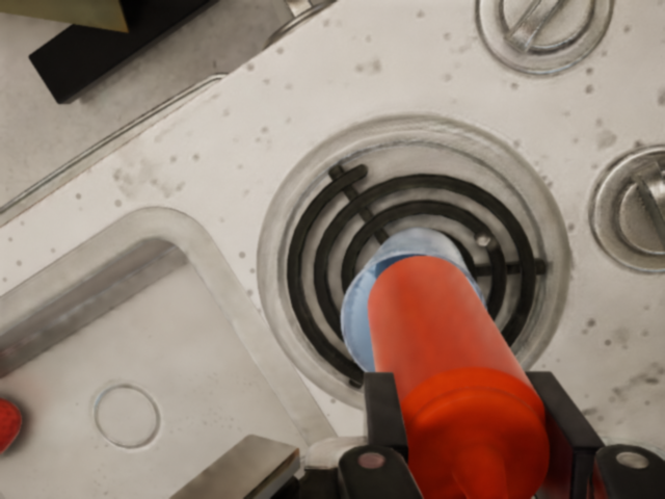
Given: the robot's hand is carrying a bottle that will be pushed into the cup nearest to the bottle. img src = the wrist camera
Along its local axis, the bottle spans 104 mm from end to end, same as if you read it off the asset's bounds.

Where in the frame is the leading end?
(420, 305)
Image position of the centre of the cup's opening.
(413, 322)
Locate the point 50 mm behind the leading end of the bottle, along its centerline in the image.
(445, 376)
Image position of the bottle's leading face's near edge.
(423, 254)
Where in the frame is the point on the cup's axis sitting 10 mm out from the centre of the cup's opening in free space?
(412, 332)
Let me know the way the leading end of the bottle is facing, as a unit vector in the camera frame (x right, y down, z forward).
[-0.01, -0.27, 0.96]
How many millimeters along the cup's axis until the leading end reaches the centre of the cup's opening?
10.6 mm
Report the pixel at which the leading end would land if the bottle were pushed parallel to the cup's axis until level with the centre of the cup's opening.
(420, 296)
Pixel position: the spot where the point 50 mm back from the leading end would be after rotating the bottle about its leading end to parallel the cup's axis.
(418, 361)
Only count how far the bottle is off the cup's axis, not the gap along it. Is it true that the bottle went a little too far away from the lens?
No
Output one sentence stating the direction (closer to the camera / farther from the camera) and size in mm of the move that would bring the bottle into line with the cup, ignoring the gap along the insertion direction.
Move it 9.0 mm farther from the camera.
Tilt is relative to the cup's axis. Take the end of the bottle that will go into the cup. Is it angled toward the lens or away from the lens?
Toward the lens
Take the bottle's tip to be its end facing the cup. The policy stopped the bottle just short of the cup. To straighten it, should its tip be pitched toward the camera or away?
Its tip should be pitched away from the camera.
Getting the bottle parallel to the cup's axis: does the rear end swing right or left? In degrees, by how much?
left, 7.8°
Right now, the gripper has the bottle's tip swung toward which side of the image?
Left
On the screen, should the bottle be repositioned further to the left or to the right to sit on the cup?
It should be repositioned further to the left.
